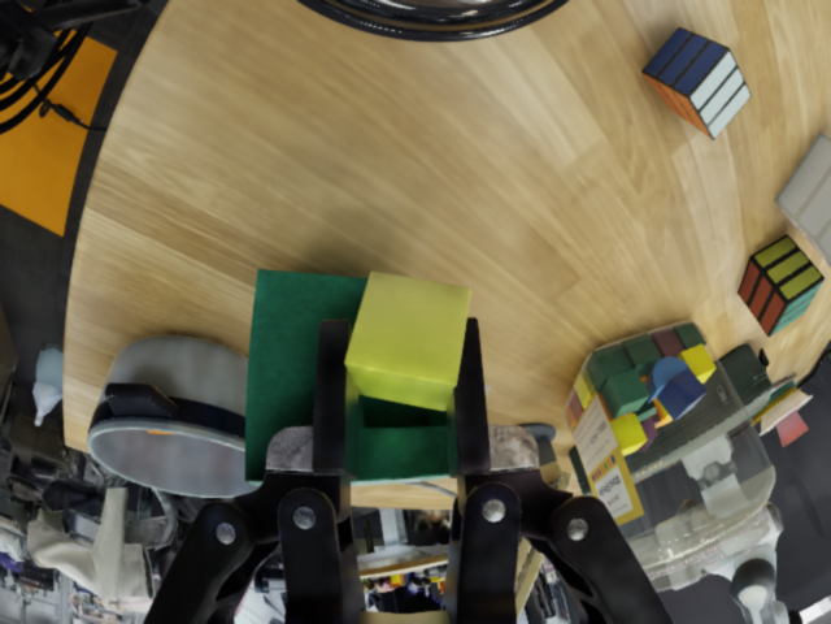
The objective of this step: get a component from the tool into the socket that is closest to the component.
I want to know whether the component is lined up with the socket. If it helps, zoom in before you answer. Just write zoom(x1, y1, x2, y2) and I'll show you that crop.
zoom(340, 260, 540, 460)
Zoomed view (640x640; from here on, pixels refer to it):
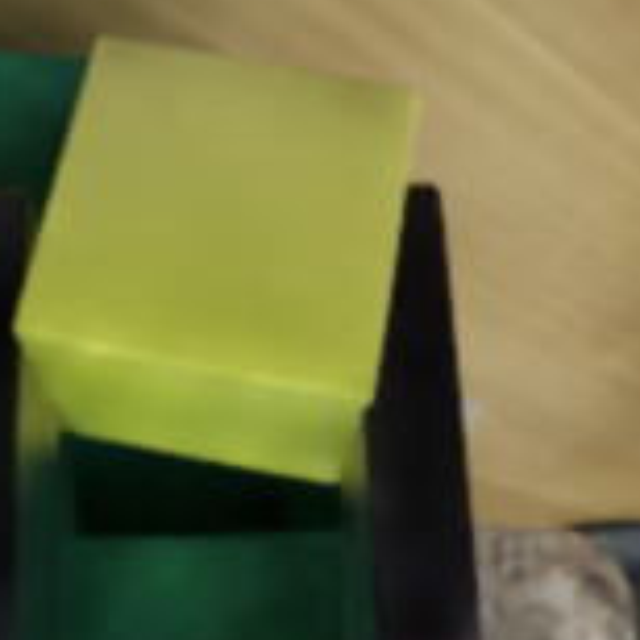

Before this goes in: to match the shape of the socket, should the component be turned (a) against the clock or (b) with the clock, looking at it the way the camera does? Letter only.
a

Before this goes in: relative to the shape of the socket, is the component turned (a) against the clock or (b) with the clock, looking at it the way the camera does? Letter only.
b

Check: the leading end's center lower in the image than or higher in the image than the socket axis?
Higher

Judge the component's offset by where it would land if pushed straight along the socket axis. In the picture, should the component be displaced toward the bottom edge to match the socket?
Yes

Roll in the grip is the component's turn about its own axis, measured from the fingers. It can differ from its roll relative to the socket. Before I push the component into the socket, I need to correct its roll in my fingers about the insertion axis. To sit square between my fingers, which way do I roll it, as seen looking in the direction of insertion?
Counterclockwise

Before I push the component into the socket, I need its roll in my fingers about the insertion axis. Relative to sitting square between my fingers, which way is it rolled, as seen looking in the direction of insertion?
Clockwise

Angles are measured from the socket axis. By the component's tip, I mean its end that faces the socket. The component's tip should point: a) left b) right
a
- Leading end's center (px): (223, 327)
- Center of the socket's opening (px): (204, 399)
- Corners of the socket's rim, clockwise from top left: (62, 266), (316, 276), (348, 529), (76, 537)
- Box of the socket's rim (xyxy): [62, 266, 348, 537]
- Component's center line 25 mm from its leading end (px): (225, 211)
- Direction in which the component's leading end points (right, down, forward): [-0.02, 0.46, 0.89]
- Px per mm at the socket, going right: 9.9
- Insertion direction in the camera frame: [-0.33, 0.46, 0.83]
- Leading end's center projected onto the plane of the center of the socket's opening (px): (199, 353)
